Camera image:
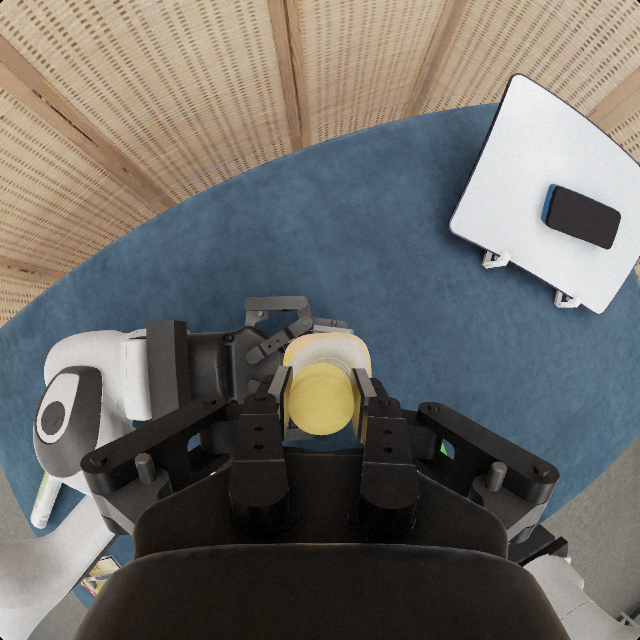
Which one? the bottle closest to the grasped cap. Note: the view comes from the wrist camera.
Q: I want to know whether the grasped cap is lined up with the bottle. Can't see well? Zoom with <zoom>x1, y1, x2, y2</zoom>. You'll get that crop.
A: <zoom>250, 340, 360, 450</zoom>
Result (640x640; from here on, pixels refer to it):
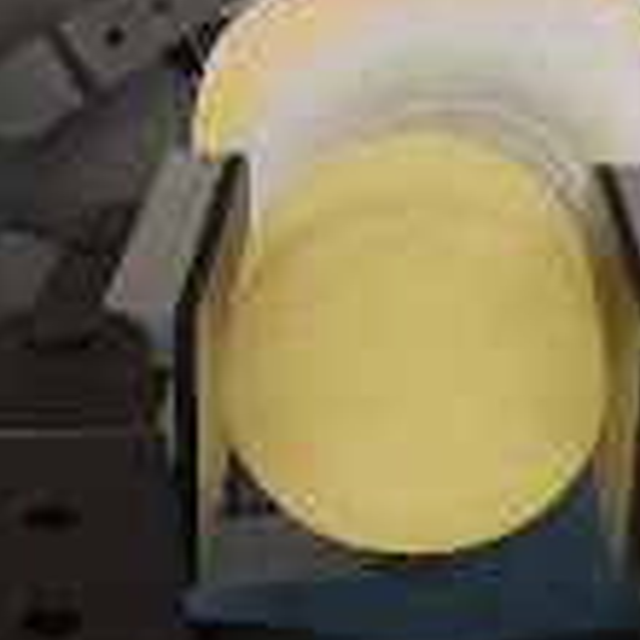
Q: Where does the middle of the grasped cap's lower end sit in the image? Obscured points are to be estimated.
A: [414, 300]
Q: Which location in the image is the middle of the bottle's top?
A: [457, 282]
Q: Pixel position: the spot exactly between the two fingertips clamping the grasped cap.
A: [415, 291]
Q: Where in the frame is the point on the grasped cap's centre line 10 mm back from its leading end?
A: [414, 348]
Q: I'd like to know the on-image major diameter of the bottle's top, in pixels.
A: 285
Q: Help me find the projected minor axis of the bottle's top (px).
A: 277
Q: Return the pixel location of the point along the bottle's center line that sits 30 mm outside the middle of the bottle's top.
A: [464, 349]
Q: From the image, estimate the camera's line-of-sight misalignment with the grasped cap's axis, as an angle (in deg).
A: 23.4
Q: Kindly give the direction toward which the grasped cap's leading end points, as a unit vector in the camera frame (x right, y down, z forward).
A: [0.00, -0.18, 0.98]
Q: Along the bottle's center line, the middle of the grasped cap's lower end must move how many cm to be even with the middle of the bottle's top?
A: Unclear from nearly end-on: probably 0.4 to 2.2 cm. A look from the side would settle it.
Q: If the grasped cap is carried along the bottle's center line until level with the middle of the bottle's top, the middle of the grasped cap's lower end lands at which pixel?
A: [414, 286]
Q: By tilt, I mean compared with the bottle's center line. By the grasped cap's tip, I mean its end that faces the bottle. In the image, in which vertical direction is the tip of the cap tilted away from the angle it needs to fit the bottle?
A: Up
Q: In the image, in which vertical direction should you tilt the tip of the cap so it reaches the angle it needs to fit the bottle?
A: Down
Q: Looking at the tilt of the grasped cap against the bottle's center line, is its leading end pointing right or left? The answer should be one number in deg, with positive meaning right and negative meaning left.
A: -0.3
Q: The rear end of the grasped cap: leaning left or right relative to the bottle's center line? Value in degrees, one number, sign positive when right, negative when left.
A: 0.3
